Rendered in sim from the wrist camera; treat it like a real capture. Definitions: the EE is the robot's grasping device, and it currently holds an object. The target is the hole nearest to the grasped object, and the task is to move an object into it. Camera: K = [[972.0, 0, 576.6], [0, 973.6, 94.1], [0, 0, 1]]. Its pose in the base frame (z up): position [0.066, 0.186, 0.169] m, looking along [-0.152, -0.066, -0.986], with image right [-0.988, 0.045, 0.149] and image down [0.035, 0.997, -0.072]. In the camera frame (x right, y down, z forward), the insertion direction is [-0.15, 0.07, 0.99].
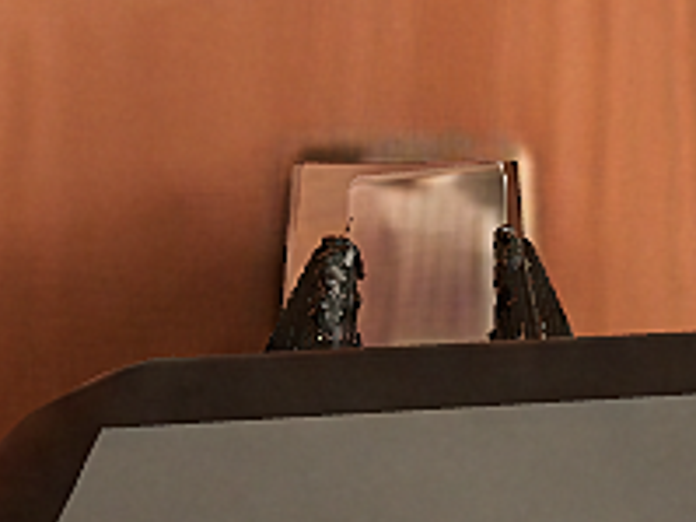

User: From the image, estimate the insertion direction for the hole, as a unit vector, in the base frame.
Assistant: [0.00, 0.00, -1.00]

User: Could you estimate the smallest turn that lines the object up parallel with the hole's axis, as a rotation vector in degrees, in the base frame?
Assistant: [10, -1, 0]

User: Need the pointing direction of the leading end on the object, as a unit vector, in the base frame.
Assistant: [-0.02, -0.18, -0.98]

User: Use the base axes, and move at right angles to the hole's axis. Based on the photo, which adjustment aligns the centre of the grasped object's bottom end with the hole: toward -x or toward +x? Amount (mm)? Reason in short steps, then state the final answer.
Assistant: Move to the right ≈ -3.1 mm, along [-1.00, 0.05, 0.00]
Move toward the bottom of the picture ≈ -1.9 mm, along [0.05, 1.00, 0.00]
x: -3.1 × -1.0 + -1.9 × 0.05 = 3.0 mm
=> +x, 3.0 mm

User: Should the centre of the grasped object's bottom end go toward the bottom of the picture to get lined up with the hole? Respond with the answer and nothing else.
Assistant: No

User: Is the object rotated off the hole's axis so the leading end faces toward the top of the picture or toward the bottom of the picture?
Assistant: Up

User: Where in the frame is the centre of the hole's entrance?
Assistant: (405, 264)

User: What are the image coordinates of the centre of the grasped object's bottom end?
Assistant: (426, 280)

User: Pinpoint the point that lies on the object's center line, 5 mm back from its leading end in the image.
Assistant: (425, 291)

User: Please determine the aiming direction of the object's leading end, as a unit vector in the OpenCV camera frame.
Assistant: [-0.13, -0.11, 0.99]

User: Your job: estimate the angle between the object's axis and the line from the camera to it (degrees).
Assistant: 17°

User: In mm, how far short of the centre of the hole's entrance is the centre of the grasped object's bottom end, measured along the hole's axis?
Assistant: Unclear when looking along the axis: about 0 to 13 mm. A side view would settle it.

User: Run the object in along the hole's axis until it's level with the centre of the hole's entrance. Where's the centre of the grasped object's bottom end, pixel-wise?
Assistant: (426, 277)
